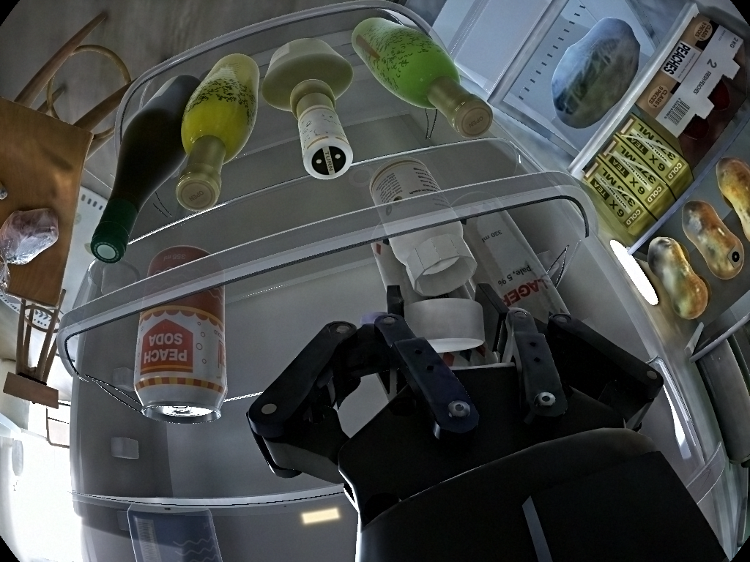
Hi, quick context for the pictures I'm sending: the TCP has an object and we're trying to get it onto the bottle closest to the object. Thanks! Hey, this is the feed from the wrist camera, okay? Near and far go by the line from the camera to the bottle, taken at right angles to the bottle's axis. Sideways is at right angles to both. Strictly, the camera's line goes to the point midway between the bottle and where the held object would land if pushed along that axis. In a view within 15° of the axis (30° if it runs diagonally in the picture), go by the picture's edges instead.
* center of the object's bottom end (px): (440, 311)
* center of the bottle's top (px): (446, 277)
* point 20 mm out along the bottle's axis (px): (459, 308)
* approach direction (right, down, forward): [-0.25, -0.81, 0.53]
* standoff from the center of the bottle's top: 18 mm
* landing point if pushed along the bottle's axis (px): (429, 283)
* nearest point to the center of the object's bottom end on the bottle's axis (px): (458, 305)

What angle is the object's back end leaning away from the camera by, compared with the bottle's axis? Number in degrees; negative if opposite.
+5.4

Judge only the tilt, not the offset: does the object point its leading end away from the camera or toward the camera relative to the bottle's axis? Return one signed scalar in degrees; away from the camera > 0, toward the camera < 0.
-5.4
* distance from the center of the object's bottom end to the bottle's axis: 10 mm
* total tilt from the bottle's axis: 17.9°
